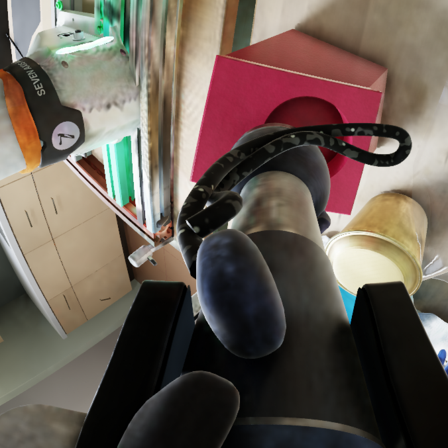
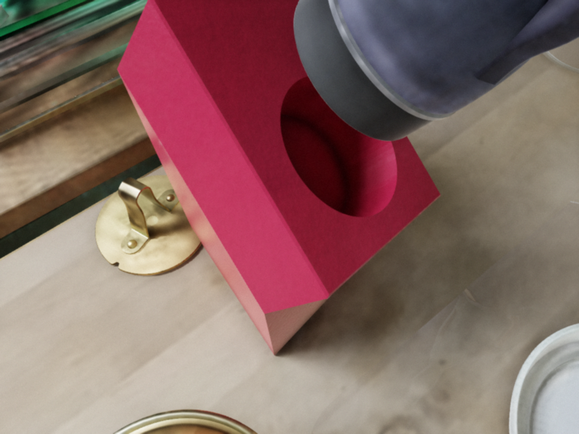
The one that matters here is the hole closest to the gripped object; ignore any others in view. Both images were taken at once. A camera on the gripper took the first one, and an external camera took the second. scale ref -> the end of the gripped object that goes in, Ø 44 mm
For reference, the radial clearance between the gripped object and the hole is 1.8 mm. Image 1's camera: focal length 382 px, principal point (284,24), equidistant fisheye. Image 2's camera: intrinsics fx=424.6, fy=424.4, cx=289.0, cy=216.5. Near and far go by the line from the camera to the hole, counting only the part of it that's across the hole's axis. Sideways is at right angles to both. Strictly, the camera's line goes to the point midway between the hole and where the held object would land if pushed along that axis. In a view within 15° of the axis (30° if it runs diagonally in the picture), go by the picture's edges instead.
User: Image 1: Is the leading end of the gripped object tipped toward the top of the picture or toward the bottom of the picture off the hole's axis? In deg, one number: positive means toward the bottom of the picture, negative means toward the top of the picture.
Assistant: 0
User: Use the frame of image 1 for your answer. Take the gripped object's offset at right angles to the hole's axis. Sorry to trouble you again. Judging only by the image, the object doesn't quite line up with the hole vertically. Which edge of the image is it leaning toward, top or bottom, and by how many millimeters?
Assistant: Bottom, 7 mm
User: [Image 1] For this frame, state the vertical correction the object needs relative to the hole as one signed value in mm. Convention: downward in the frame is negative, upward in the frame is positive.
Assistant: +7 mm
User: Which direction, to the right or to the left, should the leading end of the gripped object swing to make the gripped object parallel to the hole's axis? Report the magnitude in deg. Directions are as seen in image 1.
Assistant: Right, 1 degree
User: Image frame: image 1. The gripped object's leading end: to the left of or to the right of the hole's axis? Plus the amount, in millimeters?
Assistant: Left, 16 mm
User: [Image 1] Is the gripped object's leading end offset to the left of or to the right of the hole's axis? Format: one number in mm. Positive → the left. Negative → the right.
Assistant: 16
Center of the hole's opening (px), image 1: (306,141)
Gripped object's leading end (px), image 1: (275,167)
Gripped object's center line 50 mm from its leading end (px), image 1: (276,208)
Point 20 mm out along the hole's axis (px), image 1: (309,150)
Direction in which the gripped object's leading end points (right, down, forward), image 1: [-0.02, 0.09, 1.00]
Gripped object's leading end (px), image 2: (360,64)
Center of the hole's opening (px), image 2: (344,143)
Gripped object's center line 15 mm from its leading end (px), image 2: (408,25)
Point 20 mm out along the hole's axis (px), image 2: (392,112)
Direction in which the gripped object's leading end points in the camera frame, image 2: [-0.58, 0.30, 0.76]
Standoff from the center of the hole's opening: 25 mm
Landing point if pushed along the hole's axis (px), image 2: (301,113)
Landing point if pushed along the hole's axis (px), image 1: (276,154)
